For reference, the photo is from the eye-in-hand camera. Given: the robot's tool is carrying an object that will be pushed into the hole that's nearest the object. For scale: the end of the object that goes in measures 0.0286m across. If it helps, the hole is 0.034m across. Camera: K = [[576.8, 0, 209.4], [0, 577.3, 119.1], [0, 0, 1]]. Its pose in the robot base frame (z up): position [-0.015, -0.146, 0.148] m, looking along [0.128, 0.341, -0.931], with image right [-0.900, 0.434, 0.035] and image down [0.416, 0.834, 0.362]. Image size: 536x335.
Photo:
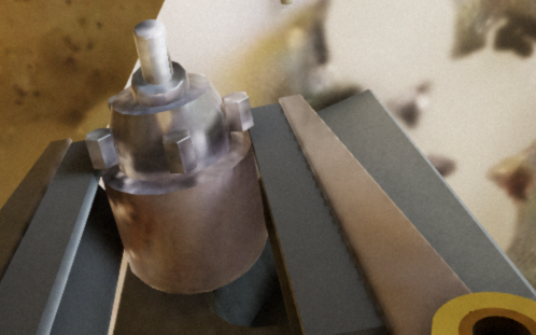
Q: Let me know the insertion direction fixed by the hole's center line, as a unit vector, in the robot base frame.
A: [0.00, 1.00, 0.00]

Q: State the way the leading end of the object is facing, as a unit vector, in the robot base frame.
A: [0.25, 0.97, -0.06]

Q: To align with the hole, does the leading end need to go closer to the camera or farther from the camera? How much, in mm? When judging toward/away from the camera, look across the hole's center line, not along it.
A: closer, 11.3 mm

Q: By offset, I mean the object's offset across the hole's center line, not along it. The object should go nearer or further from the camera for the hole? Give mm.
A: Nearer, 11.3 mm.

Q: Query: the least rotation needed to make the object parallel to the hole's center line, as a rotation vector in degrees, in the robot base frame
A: [3, 0, 15]

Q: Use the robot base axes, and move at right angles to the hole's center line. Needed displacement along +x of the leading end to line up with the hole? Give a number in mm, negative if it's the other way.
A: -16.2

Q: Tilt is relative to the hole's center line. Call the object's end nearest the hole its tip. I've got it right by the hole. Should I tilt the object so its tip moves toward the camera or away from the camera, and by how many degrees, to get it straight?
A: Tip toward the camera, 6°

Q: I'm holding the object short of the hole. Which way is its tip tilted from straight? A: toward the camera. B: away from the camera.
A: B

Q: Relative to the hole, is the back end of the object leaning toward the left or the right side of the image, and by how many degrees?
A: Toward the right side, 14 degrees

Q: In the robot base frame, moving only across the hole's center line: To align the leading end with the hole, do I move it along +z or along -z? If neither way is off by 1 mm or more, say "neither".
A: +z

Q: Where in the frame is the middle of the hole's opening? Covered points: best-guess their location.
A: (285, 256)

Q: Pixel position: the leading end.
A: (199, 249)

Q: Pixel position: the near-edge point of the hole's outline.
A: (321, 308)

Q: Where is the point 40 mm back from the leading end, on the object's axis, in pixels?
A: (154, 67)

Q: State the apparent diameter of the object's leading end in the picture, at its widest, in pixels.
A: 136 px

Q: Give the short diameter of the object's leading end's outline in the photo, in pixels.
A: 83 px

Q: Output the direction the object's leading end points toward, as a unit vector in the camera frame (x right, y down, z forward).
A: [0.19, 0.89, 0.42]

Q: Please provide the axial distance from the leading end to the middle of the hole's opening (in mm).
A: 3.8 mm

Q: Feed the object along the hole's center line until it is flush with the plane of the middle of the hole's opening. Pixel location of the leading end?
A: (207, 263)
